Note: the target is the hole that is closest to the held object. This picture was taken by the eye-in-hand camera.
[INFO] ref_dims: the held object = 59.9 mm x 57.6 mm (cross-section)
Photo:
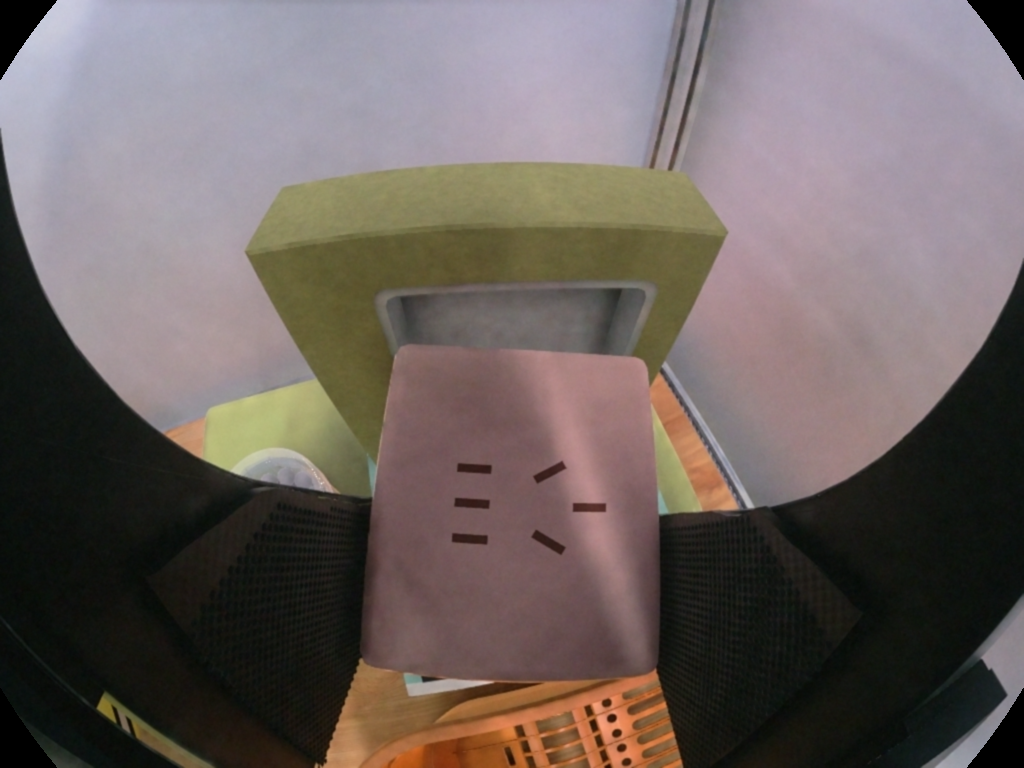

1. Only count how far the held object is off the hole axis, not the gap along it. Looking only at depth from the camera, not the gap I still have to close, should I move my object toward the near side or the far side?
Toward the near side.
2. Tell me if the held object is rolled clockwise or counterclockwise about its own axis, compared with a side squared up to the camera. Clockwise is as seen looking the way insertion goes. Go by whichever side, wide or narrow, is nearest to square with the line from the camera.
clockwise
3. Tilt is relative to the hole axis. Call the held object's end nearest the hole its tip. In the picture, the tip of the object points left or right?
right
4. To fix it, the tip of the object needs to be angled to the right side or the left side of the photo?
It needs to be angled to the left side.
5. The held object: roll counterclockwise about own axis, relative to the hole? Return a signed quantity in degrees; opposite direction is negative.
-0.8
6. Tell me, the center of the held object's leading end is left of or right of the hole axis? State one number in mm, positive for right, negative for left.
0
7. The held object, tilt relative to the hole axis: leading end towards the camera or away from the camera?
towards
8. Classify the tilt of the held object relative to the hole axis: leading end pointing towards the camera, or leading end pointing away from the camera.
towards
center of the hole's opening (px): (515, 366)
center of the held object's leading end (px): (517, 395)
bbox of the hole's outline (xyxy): [382, 288, 649, 421]
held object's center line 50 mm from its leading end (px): (510, 573)
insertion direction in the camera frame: [-0.08, -0.84, 0.54]
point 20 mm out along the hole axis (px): (521, 427)
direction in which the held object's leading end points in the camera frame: [0.04, -0.90, 0.43]
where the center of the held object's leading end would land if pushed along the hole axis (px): (515, 373)
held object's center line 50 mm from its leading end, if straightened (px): (534, 572)
